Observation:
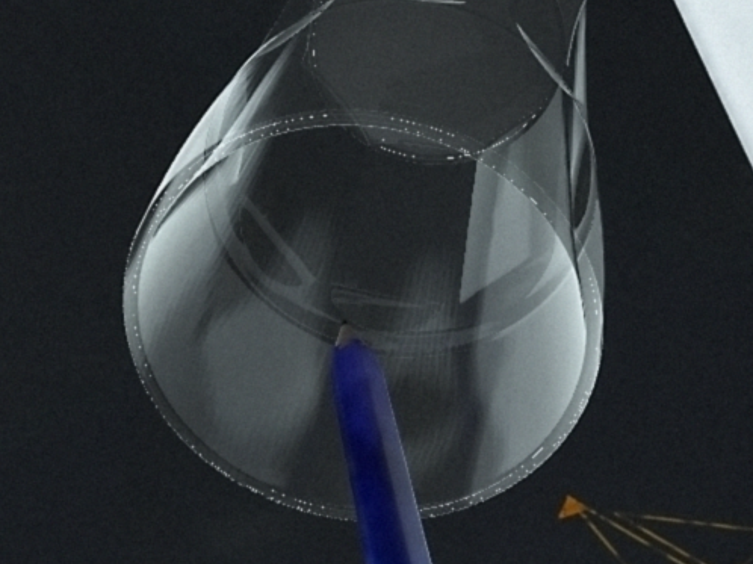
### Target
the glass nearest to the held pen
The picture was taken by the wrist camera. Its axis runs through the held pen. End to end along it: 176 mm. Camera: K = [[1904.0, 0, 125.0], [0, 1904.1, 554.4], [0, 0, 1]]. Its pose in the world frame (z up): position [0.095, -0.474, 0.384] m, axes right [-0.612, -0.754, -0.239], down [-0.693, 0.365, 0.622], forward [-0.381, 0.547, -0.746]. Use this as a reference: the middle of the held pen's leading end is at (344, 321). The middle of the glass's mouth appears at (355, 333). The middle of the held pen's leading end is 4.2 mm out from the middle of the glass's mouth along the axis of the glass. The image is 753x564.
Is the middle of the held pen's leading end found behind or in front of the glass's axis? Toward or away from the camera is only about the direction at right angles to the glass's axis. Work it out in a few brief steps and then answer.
Leading end at (344, 321), glass at (355, 333)
Gap along the axis ≈ 4.2 mm
Pushed straight in, it lands at (348, 307)
Its miss has a component of 23.9 px toward the viewer
Scale that way ≈ 5.25 px/mm
Offset = 23.9 / 5.25 = 4.6 mm
So: in front
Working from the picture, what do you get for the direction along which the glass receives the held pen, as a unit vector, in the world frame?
[0.00, 0.00, -1.00]
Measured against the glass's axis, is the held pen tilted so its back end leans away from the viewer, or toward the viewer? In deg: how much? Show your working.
Leading end at (344, 321)
50 mm back along its center line: (375, 463)
If it were straight, that would be at (288, 511)
The difference has a component of 59.7 px toward the viewer
At about 5.73 px/mm, that's 59.7 / 5.73 = 10.4 mm
Its back end leans asin(10.4 / 50) = 12° that way, so its leading end points away from the viewer
So: 12° toward
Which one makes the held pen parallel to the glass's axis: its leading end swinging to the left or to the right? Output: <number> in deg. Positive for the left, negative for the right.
-11
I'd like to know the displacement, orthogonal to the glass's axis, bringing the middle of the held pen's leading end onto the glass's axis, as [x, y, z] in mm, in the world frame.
[-4.7, 1.9, 0.0]
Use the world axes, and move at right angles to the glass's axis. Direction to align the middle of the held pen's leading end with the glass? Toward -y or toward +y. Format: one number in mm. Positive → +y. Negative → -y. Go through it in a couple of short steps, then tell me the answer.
Move to the right ≈ 2.2 mm, along [-0.75, -0.67, 0.00]
Move away from the viewer ≈ 4.6 mm, along [-0.67, 0.75, 0.00]
y: 2.2 × -0.67 + 4.6 × 0.75 = 2.0 mm
So: 2.0
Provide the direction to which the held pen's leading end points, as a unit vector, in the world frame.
[0.00, 0.28, -0.96]
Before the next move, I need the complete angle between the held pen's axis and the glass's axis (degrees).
16
